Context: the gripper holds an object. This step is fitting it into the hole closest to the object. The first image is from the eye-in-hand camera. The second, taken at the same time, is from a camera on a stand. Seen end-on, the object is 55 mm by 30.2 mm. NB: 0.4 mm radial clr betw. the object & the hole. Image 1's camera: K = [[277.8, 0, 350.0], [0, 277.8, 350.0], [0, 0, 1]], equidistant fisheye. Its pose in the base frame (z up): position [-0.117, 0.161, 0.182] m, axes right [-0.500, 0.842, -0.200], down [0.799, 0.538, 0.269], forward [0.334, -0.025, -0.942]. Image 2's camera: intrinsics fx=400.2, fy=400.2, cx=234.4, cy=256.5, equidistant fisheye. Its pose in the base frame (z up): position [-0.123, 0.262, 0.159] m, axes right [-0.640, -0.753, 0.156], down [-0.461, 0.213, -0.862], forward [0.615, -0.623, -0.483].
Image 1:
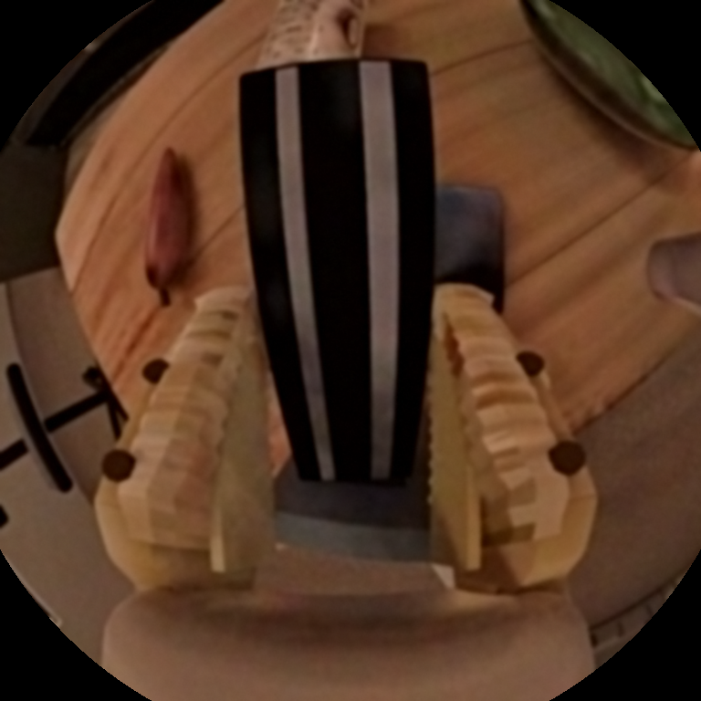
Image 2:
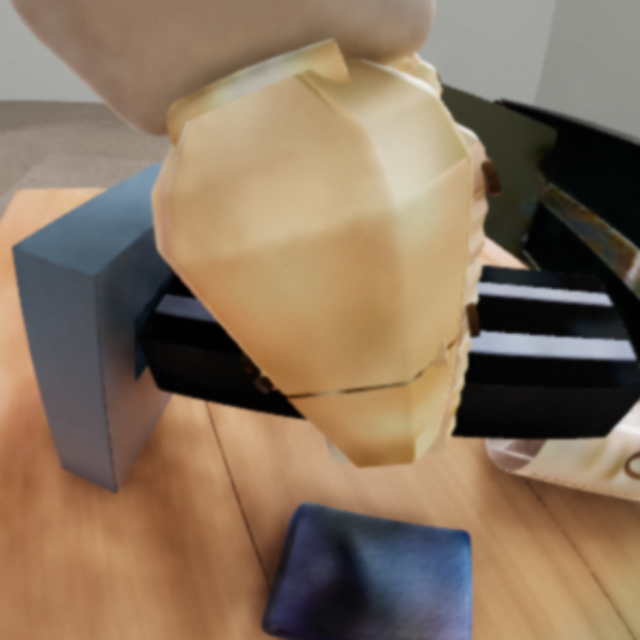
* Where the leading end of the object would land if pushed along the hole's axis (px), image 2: (168, 307)
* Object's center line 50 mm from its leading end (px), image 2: (310, 329)
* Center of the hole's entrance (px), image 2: (168, 307)
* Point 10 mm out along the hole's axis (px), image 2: (193, 315)
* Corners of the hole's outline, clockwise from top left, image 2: (198, 241), (190, 301), (134, 384), (134, 316)

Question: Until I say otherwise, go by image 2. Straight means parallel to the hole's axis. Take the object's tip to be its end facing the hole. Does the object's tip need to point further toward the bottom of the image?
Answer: No

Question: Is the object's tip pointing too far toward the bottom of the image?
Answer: Yes
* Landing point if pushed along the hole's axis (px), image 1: (355, 464)

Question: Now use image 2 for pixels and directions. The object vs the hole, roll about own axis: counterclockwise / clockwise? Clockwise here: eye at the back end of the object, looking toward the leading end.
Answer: Counterclockwise

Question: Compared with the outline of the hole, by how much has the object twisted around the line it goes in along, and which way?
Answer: Anticlockwise, 11°.
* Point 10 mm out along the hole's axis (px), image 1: (354, 449)
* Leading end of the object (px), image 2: (177, 310)
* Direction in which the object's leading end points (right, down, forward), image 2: [-0.95, -0.09, 0.31]
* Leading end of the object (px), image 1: (355, 459)

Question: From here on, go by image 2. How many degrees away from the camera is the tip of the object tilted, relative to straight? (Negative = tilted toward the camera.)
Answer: 10°

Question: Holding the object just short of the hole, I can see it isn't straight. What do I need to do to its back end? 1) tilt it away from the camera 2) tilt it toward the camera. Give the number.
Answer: 1
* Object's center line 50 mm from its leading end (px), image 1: (350, 381)
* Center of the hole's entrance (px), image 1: (355, 464)
